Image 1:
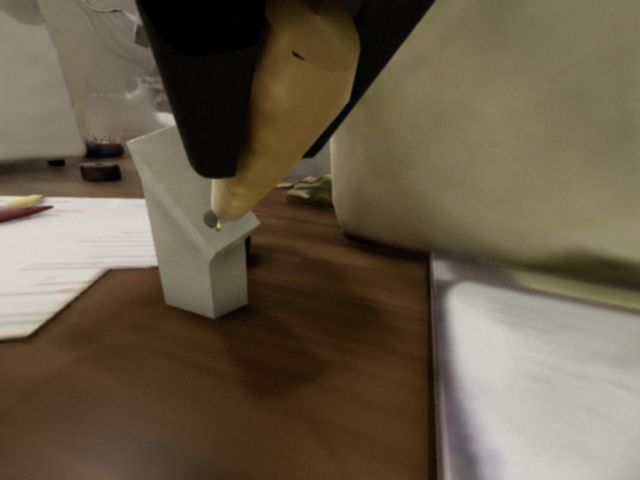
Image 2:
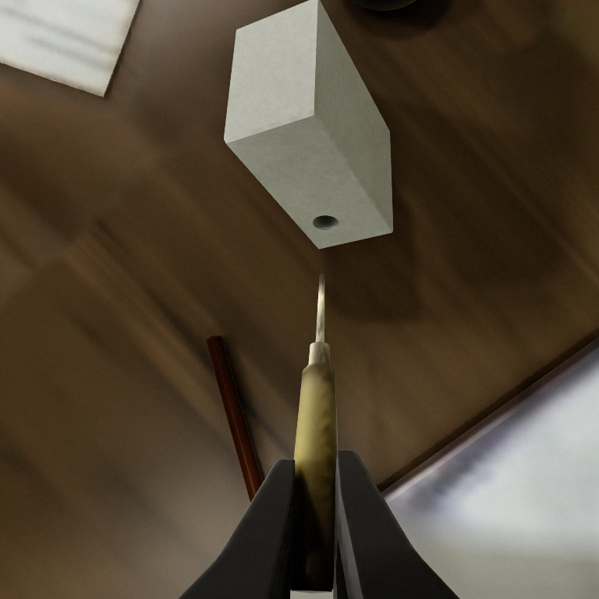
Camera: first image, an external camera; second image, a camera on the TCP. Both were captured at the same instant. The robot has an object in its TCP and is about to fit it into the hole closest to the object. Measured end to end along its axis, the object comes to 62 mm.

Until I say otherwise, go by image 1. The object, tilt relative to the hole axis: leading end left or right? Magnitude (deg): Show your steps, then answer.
Leading end at [217, 230]
30 mm back along its center line: [235, 193]
If it were straight, that would be at [235, 190]
The difference has a component of 0.1 px left
At about 6.19 px/mm, that's 0.1 / 6.19 = 0.0 mm
Its back end leans asin(0.0 / 30) = 0° that way
So: 0 degrees
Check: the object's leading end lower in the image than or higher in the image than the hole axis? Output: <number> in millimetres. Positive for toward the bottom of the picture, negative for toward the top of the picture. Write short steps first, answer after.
Leading end at [217, 230], hole at [213, 218]
Gap along the axis ≈ 8.8 mm
Pushed straight in, it lands at [214, 236]
Its miss has a component of 17.4 px toward the bottom of the picture
Scale that way ≈ 3.18 px/mm
Offset = 17.4 / 3.18 = 5.5 mm
So: 5.5
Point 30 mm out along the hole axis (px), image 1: [225, 179]
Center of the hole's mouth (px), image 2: [325, 223]
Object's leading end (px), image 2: [322, 272]
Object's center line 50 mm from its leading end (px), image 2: [314, 520]
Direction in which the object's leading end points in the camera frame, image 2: [0.04, -0.90, 0.43]
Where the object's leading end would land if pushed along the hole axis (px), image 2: [323, 237]
